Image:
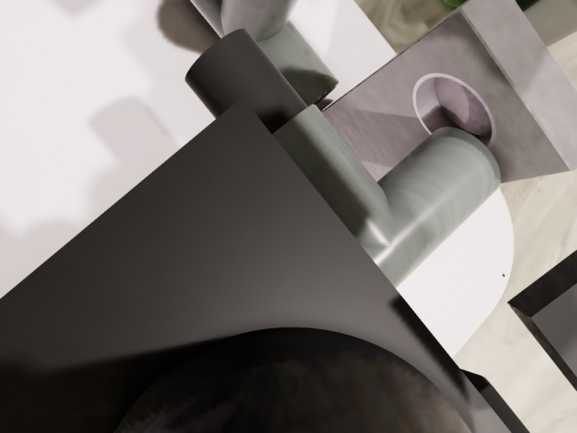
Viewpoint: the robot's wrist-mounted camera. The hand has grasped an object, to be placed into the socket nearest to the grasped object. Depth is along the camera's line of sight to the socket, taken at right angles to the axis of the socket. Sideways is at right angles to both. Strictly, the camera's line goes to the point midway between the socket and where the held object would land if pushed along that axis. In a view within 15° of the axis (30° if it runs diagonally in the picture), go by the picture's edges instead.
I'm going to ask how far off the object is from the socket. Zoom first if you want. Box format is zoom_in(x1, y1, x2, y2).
zoom_in(327, 0, 577, 250)
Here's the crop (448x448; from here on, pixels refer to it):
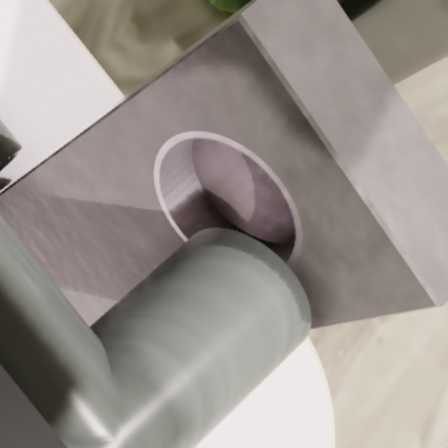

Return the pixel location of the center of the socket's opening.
[223, 208]

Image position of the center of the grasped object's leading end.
[246, 289]

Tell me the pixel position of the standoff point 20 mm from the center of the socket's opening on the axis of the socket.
[158, 268]

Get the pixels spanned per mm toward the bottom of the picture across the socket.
5.0

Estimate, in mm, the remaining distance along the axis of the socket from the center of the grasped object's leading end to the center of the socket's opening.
2.3 mm

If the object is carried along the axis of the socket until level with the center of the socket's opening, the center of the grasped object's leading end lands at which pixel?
[253, 282]

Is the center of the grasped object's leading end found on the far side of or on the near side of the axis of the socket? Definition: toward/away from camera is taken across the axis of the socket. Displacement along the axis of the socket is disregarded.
far side

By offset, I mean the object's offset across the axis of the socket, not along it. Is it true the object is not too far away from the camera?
No

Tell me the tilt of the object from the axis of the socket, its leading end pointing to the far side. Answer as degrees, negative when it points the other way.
0

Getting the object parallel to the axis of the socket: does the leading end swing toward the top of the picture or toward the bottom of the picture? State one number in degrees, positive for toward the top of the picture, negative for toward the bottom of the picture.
1
